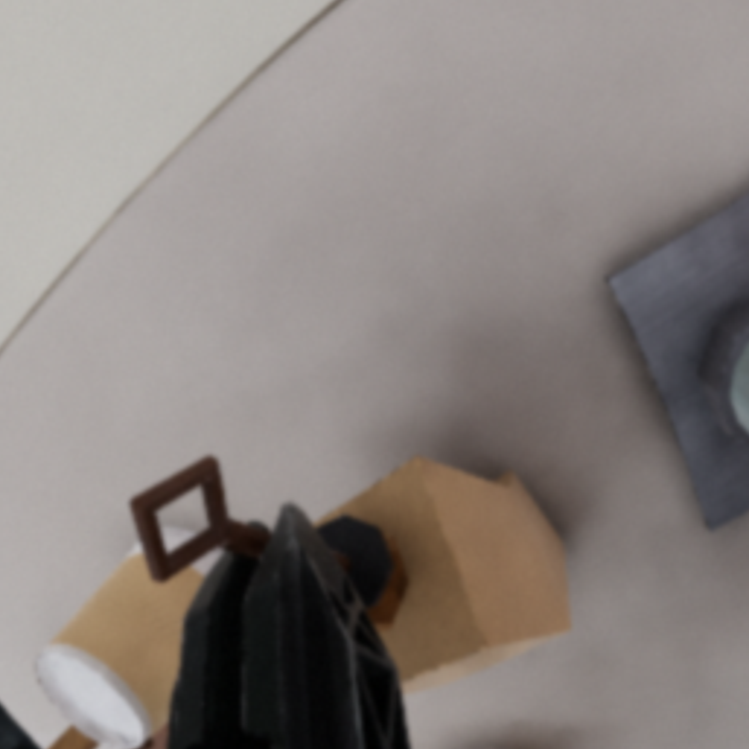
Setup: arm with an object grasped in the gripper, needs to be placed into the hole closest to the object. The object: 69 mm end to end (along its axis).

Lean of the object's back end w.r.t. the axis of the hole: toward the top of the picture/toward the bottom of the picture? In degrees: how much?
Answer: Up, 4°
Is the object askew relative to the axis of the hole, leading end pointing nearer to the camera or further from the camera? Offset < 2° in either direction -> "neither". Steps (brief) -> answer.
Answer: Leading end at (346, 567)
50 mm back along its center line: (215, 529)
If it were straight, that would be at (169, 542)
The difference has a component of 36.2 px nearer to the camera
At about 3.13 px/mm, that's 36.2 / 3.13 = 11.6 mm
Its back end leans asin(11.6 / 50) = 13° that way, so its leading end points further from the camera
Answer: Further
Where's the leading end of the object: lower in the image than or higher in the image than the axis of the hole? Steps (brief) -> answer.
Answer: Leading end at (346, 567), hole at (356, 583)
Gap along the axis ≈ 7.7 mm
Pushed straight in, it lands at (365, 569)
Its miss has a component of 14.9 px toward the top of the picture
Scale that way ≈ 3.86 px/mm
Offset = 14.9 / 3.86 = 3.9 mm
Answer: Higher
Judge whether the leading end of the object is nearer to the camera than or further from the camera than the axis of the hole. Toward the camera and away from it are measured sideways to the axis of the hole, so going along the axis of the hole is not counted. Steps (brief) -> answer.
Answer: Leading end at (346, 567), hole at (356, 583)
Gap along the axis ≈ 7.7 mm
Pushed straight in, it lands at (365, 569)
Its miss has a component of 7.7 px nearer to the camera
Scale that way ≈ 3.07 px/mm
Offset = 7.7 / 3.07 = 2.5 mm
Answer: Nearer
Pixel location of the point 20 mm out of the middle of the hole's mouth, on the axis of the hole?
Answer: (301, 578)
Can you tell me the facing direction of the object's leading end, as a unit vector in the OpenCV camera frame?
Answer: [0.54, 0.45, 0.71]
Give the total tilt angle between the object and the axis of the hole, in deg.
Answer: 14°
